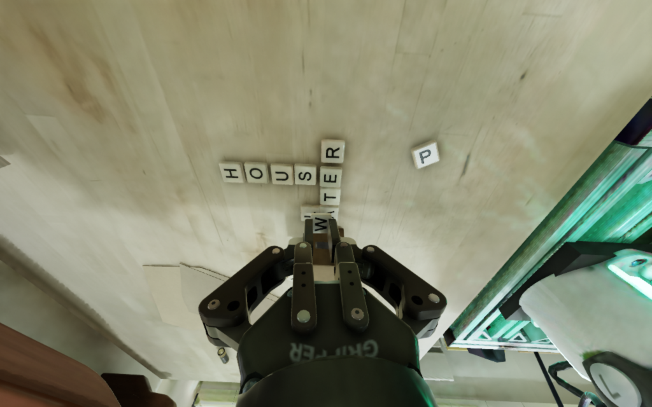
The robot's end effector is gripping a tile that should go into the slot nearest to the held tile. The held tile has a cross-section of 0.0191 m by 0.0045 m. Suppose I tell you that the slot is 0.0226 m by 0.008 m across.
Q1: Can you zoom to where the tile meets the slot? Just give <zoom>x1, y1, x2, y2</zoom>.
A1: <zoom>260, 190, 360, 290</zoom>
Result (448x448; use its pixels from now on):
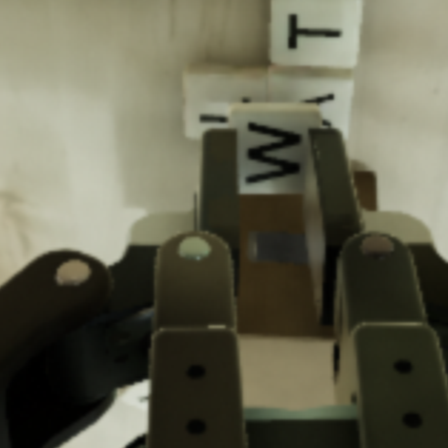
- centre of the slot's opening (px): [306, 248]
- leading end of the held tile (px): [272, 190]
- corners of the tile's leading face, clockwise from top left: [226, 185], [316, 185], [318, 195], [226, 195]
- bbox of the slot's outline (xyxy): [254, 232, 357, 264]
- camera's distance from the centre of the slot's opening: 21.0 cm
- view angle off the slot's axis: 42.5 degrees
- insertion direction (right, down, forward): [-0.04, 0.81, 0.59]
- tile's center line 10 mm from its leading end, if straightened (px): [273, 154]
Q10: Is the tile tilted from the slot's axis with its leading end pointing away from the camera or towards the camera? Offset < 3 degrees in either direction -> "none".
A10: towards
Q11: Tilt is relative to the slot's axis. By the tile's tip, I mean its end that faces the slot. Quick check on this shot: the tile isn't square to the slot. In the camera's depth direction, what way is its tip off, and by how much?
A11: Toward the camera, 16.1°
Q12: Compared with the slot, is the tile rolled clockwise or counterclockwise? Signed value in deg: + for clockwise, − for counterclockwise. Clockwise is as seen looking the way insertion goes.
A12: -5.5
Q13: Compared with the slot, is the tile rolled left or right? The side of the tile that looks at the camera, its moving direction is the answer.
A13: right
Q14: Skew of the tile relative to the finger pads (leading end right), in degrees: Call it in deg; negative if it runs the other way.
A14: 0.0
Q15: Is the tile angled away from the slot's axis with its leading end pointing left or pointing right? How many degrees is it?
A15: 0.5 degrees right
